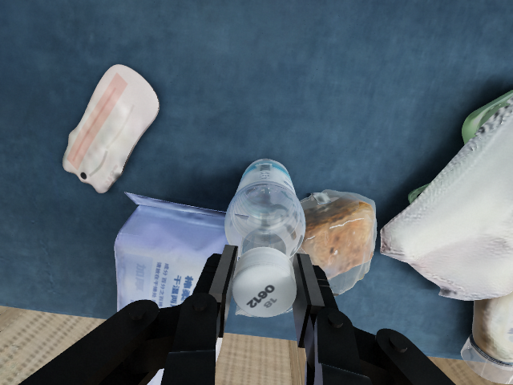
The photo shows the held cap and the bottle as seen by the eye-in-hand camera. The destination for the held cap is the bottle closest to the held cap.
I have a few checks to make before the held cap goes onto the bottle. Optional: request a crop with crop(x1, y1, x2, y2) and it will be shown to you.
crop(220, 200, 330, 310)
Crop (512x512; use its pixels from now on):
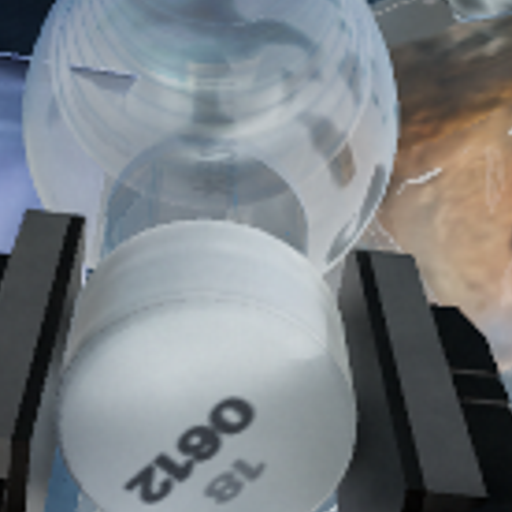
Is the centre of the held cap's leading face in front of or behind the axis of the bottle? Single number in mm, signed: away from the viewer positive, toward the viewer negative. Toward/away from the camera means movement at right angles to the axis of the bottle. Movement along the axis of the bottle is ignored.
2.3
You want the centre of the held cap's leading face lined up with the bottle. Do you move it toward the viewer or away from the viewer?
toward
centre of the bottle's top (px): (203, 300)
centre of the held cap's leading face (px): (205, 332)
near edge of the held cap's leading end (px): (209, 213)
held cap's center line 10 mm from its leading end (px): (204, 393)
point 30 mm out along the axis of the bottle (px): (197, 509)
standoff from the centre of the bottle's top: 2.7 mm
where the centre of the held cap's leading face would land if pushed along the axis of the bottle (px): (206, 317)
